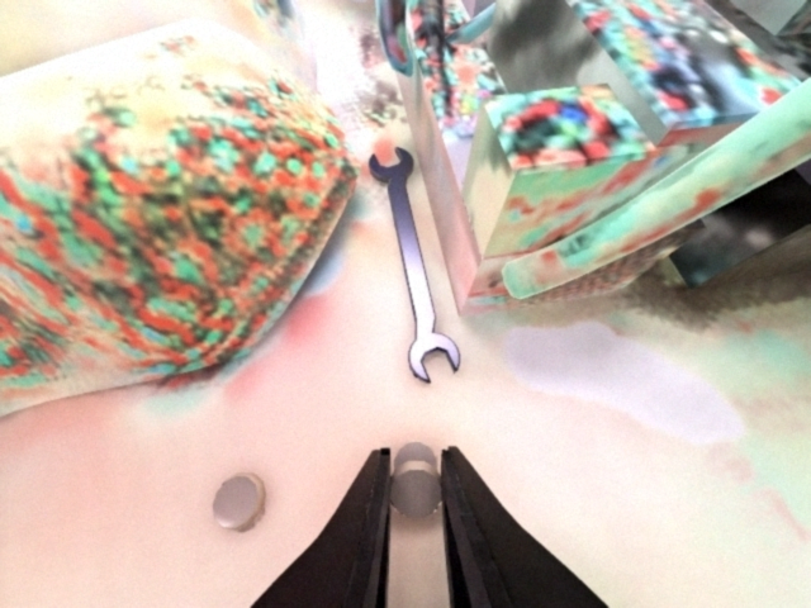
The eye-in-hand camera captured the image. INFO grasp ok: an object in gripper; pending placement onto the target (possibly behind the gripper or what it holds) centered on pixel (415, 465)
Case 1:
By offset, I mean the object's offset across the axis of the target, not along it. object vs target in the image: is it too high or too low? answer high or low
low
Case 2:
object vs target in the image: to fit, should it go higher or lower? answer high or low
high
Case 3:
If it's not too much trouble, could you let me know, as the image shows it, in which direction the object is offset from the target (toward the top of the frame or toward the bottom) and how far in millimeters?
Toward the bottom of the frame, 4.1 mm
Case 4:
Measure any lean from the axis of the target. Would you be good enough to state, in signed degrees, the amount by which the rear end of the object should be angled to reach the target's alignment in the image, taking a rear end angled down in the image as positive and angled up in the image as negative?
-29°
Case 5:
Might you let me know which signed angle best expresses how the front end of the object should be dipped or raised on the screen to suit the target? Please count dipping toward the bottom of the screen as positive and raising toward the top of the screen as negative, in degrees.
+29°
